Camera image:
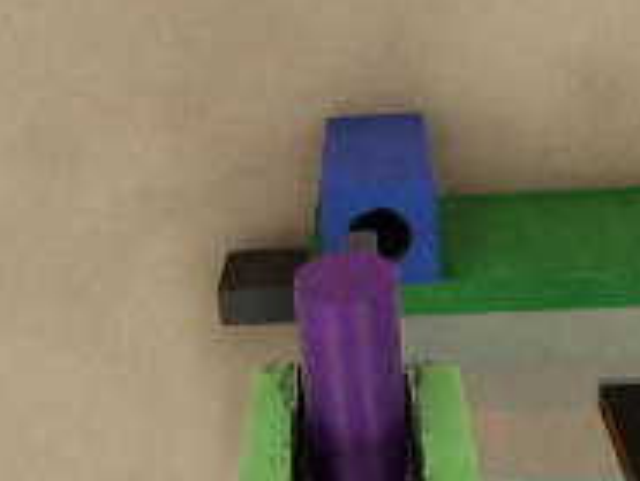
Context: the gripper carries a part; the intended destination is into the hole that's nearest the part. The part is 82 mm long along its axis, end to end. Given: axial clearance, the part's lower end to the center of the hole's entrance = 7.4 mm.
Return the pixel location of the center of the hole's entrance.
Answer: (379, 237)
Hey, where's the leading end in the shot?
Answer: (360, 242)
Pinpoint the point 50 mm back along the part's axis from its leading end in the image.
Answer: (359, 371)
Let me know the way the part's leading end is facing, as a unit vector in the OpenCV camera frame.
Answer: [0.01, -0.32, 0.95]
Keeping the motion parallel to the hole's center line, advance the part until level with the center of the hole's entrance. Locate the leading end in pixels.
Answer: (360, 227)
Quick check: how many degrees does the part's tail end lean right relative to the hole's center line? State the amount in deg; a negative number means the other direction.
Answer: 0
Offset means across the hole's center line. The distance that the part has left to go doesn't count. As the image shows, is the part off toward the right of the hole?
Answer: No
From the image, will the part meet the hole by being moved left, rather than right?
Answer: No
